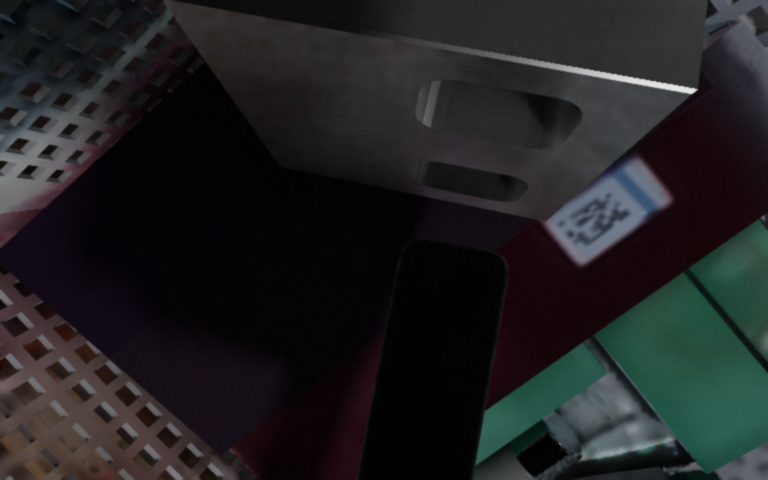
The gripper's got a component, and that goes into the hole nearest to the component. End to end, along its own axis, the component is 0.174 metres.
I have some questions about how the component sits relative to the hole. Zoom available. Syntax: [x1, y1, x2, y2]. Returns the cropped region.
[290, 60, 710, 480]
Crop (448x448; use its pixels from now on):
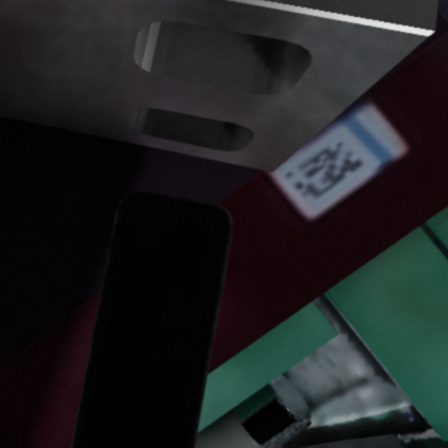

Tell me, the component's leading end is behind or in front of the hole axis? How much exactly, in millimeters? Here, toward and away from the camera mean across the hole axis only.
5 mm behind

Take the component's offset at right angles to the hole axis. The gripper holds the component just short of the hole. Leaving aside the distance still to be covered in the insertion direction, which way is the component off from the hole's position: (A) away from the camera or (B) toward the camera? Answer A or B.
A

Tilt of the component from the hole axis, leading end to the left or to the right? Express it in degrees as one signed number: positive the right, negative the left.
-1.0

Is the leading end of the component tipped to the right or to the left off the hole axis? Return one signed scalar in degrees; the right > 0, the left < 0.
-1.0

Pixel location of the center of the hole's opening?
(189, 130)

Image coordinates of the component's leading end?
(176, 199)

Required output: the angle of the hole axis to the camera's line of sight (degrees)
70.6

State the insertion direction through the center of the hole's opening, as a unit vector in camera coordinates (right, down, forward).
[0.22, -0.96, 0.19]

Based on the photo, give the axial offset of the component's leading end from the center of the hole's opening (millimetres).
14

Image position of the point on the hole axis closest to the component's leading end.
(176, 194)

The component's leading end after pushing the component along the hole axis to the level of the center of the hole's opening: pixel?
(188, 137)

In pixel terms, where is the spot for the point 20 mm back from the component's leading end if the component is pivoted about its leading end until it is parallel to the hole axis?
(157, 294)
